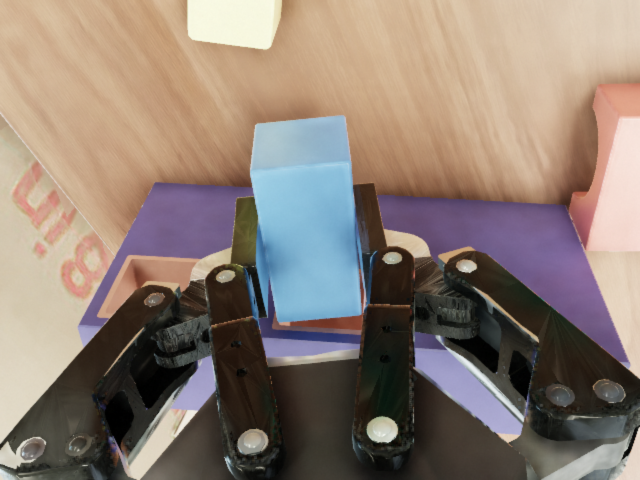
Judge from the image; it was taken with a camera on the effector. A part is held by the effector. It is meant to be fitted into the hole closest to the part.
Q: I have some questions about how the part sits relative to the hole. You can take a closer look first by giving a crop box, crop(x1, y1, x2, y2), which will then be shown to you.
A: crop(160, 120, 480, 440)
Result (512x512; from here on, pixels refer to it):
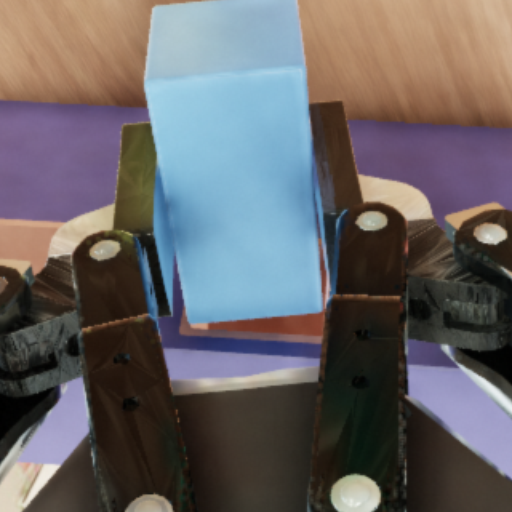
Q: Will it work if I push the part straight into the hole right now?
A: No. Tilt the part's back end 6° to the right, pivoting on its leading end. Twist it 6° clockwise, as seen from its back end. Move the part 2.1 mm to the right. Then push it straight in.
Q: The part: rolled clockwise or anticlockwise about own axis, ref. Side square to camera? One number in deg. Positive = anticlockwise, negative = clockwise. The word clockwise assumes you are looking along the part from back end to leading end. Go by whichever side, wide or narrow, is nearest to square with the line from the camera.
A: -3
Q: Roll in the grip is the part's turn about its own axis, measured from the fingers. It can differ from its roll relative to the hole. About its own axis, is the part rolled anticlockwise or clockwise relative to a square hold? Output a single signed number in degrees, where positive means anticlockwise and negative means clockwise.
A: -1
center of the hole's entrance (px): x=263, y=284
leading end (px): x=253, y=273
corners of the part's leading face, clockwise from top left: x=191, y=236, x=313, y=225, x=323, y=314, x=188, y=326
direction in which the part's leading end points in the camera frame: [0.09, 0.79, 0.61]
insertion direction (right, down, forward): [-0.01, 0.79, 0.61]
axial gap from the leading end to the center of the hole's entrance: 3.5 mm
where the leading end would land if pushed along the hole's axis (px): x=253, y=285
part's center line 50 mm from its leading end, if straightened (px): x=257, y=78
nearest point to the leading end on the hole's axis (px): x=263, y=272
